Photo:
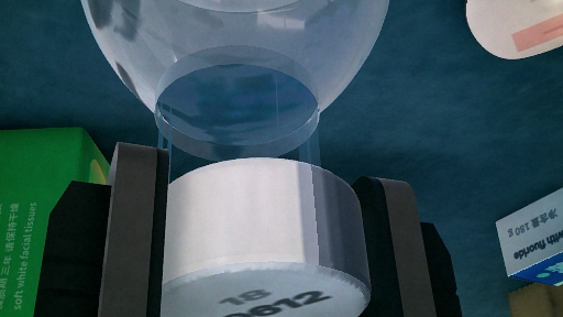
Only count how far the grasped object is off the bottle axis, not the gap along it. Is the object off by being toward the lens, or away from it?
Away from the lens, 1.8 mm.
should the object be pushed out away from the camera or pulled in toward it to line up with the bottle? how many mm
pulled in toward the camera, 1.8 mm
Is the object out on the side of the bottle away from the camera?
Yes
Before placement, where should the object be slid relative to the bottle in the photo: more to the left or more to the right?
It should be slid more to the left.
